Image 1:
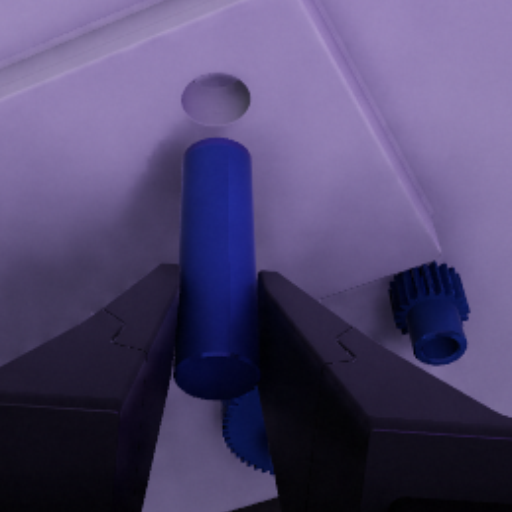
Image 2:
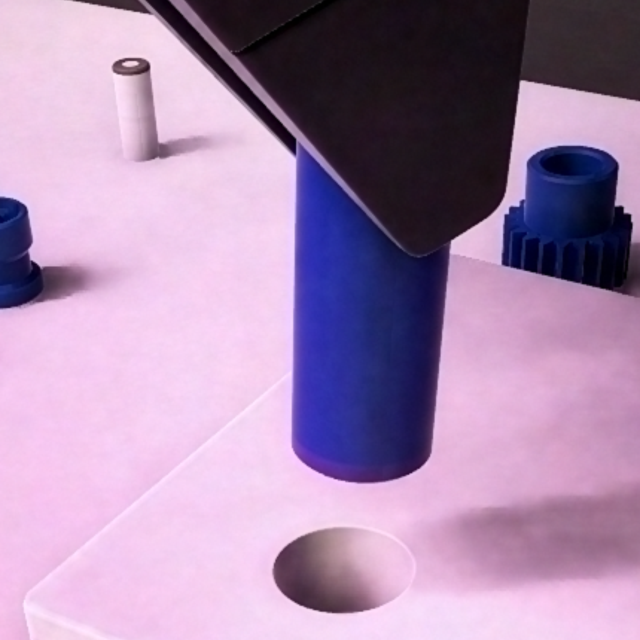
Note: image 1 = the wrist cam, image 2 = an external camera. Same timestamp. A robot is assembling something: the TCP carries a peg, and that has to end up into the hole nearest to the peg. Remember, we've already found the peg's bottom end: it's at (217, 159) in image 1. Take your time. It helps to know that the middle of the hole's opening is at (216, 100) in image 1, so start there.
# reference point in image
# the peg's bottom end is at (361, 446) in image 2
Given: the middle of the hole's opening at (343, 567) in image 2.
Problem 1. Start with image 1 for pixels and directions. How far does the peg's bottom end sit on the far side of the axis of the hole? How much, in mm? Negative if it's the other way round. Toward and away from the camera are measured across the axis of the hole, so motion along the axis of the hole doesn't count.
+2.8

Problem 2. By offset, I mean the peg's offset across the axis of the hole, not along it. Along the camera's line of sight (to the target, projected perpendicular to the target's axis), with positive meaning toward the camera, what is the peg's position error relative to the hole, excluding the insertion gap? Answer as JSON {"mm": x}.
{"mm": -2.8}

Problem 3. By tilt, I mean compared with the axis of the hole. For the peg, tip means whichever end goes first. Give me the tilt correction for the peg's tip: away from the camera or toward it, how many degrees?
Away from the camera, 4°

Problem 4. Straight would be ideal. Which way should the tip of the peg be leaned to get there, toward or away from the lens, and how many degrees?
Away from the lens, 4°

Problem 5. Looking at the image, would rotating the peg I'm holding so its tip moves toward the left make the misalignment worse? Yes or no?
No

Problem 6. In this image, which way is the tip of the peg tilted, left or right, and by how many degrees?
Right, 2 degrees
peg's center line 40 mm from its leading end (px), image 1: (216, 329)
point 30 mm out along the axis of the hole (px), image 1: (219, 199)
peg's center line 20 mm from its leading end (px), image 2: (370, 283)
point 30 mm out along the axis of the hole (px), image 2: (335, 344)
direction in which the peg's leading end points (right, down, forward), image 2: [-0.05, 0.77, 0.64]
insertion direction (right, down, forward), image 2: [0.02, 0.76, 0.65]
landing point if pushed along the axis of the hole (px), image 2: (364, 559)
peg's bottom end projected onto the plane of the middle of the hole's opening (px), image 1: (215, 109)
